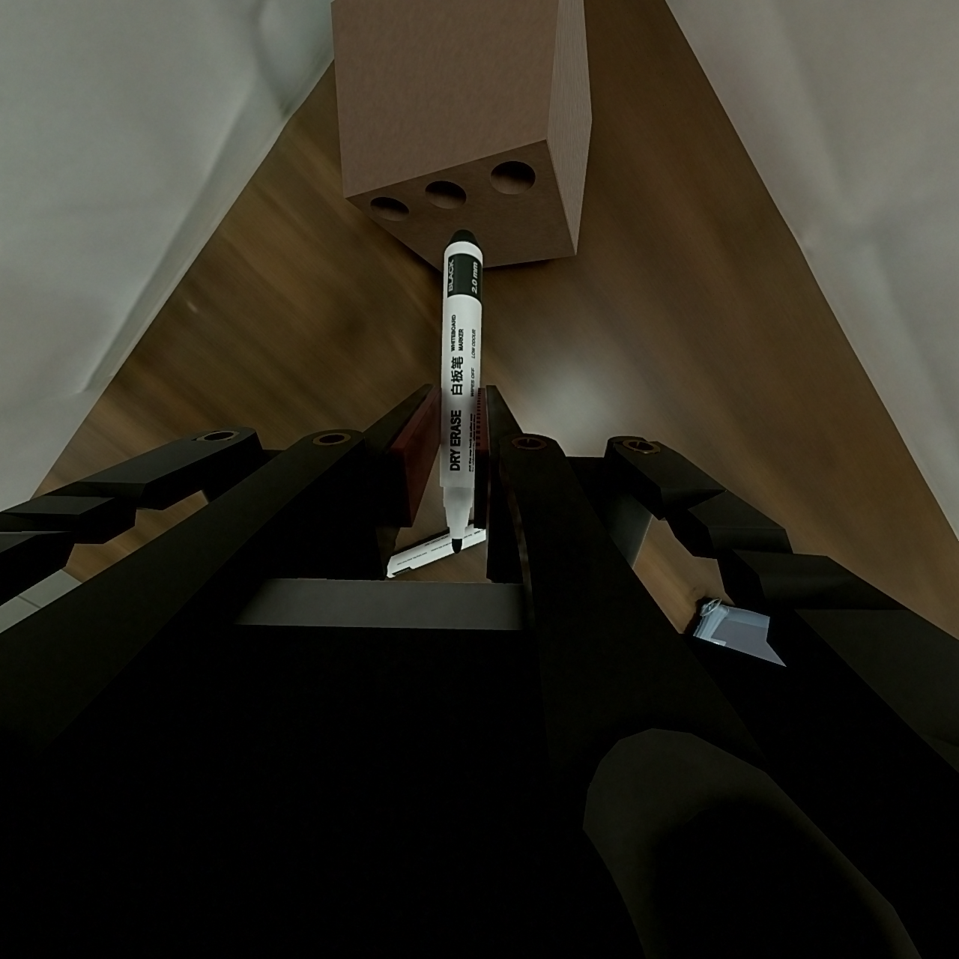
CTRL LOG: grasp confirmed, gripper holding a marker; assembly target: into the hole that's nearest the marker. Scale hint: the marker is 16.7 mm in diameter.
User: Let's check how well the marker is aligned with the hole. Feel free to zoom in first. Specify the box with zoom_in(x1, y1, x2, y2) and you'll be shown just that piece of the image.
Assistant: zoom_in(340, 140, 580, 380)
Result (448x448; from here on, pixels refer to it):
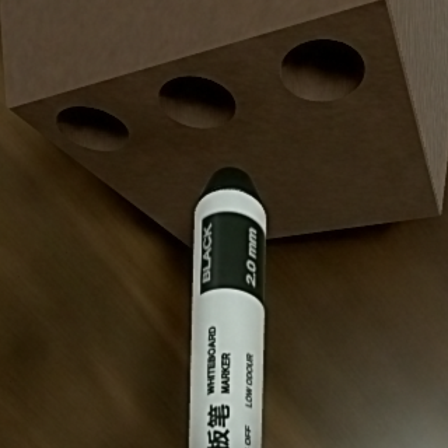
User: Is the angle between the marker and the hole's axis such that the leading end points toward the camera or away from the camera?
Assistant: away
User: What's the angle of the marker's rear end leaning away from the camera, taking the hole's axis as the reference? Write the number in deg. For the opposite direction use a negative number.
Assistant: -16.1
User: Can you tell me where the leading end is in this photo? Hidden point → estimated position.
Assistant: (231, 184)
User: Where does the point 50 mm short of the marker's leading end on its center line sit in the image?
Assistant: (226, 398)
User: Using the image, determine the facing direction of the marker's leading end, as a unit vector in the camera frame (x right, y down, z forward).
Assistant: [0.02, -1.00, 0.00]
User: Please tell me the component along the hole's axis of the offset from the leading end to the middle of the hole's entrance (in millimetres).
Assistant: 15 mm
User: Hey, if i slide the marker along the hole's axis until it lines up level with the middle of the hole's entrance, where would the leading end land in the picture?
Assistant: (233, 107)
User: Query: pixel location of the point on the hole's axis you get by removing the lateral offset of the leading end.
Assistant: (196, 181)
